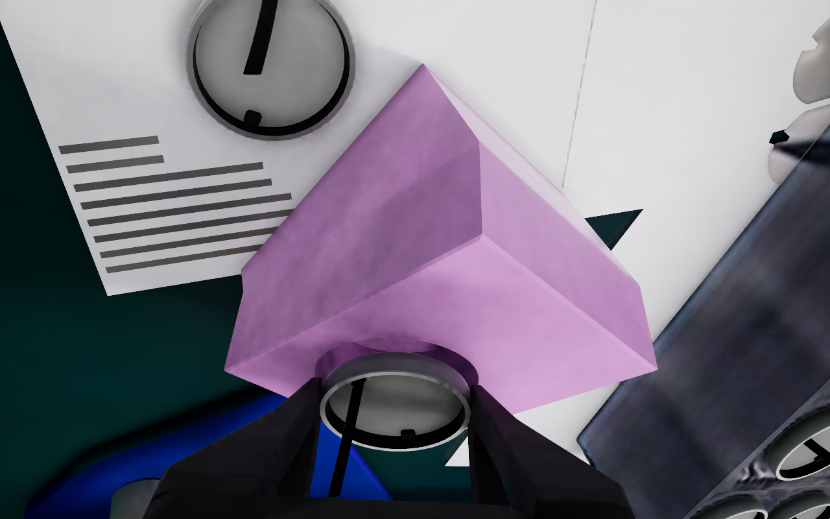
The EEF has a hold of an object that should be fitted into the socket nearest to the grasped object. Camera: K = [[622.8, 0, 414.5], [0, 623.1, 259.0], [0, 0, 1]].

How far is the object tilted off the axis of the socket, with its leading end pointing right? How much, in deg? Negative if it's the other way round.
-1

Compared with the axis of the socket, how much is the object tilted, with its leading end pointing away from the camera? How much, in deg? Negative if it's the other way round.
7

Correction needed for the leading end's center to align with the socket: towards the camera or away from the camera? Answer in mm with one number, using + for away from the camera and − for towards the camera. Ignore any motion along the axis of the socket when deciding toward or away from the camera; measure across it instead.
-0.3
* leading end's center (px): (396, 390)
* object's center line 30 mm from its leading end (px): (392, 479)
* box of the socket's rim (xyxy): [313, 337, 478, 413]
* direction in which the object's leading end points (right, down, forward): [0.02, -0.71, 0.70]
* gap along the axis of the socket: 3.7 mm
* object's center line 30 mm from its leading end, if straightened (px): (390, 484)
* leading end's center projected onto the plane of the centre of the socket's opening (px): (396, 379)
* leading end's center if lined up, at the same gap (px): (395, 389)
